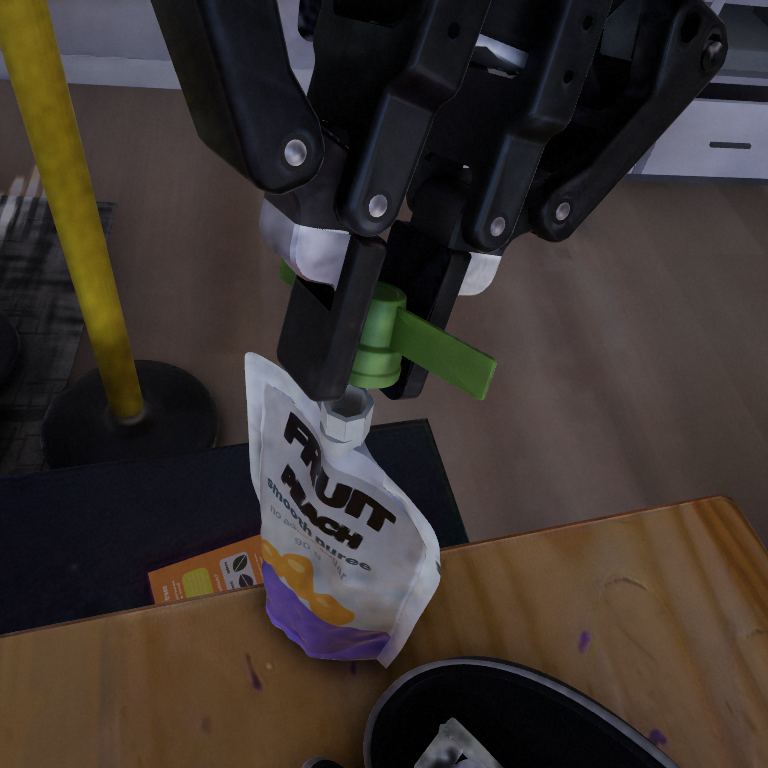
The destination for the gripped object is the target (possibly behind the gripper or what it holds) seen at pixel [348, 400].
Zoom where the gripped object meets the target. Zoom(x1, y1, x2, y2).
zoom(260, 260, 500, 500)
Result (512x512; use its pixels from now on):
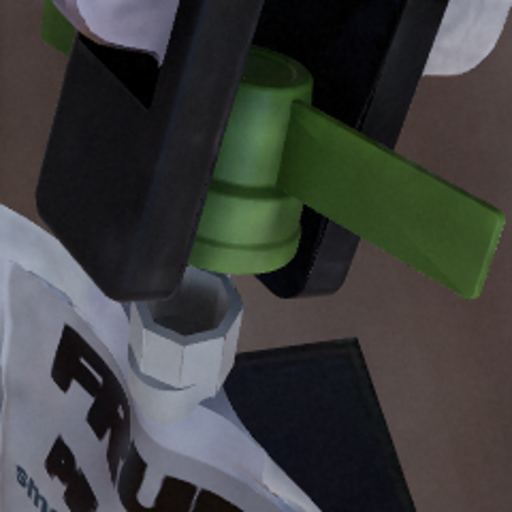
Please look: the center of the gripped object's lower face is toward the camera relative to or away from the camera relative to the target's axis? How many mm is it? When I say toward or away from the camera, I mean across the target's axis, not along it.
Away, 2.3 mm
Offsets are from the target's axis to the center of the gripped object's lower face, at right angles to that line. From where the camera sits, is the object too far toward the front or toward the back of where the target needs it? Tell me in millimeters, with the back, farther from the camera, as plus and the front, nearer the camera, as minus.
+2.3 mm
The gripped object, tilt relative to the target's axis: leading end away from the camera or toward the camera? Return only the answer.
Toward
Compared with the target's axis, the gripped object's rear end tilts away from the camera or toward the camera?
Away
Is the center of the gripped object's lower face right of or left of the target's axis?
Right
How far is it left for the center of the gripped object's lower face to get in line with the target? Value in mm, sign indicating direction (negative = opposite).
+1.9
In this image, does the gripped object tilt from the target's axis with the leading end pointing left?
Yes
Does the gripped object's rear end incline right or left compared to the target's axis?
Right
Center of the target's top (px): (188, 299)
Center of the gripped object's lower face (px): (214, 235)
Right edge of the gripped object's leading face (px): (296, 251)
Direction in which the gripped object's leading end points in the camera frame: [-0.21, 0.87, 0.45]
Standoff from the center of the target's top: 9.2 mm
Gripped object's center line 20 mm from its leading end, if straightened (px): (233, 105)
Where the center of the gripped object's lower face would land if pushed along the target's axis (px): (206, 286)
